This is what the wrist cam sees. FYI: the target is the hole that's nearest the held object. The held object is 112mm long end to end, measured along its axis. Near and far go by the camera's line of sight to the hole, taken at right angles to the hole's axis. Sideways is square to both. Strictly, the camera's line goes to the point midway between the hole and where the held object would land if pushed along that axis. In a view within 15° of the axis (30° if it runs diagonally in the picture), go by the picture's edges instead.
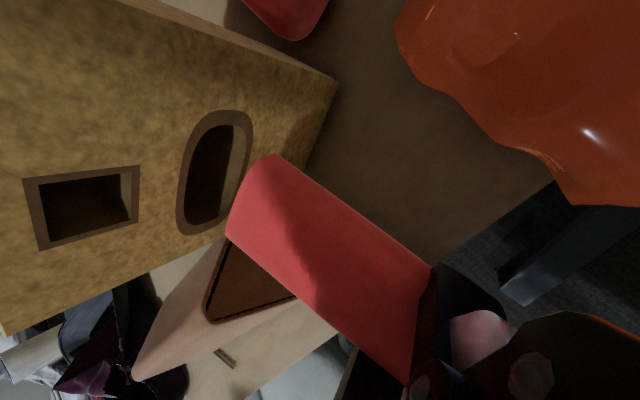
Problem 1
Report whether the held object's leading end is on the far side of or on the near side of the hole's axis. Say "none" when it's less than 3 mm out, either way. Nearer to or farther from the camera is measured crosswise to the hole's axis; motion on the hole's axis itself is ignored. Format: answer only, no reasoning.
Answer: far side
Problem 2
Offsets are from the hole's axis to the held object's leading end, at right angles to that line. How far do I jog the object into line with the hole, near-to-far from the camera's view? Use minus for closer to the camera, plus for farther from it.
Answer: -11 mm
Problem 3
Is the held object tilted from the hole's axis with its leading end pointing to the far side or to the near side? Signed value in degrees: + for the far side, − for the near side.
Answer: -7
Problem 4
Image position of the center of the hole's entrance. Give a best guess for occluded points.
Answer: (216, 179)
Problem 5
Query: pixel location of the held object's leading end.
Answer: (252, 198)
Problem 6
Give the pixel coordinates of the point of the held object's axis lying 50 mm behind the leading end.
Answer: (355, 279)
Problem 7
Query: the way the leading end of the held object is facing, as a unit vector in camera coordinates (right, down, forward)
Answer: [-0.79, -0.58, 0.18]
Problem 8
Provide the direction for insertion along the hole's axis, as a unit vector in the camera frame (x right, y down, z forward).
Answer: [-0.78, -0.55, 0.29]
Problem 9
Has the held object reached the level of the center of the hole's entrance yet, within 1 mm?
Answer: no
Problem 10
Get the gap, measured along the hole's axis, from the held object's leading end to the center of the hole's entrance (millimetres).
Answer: 10 mm
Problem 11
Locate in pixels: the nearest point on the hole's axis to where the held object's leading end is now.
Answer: (234, 193)
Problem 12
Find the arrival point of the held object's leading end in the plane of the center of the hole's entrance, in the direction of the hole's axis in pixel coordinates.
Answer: (235, 184)
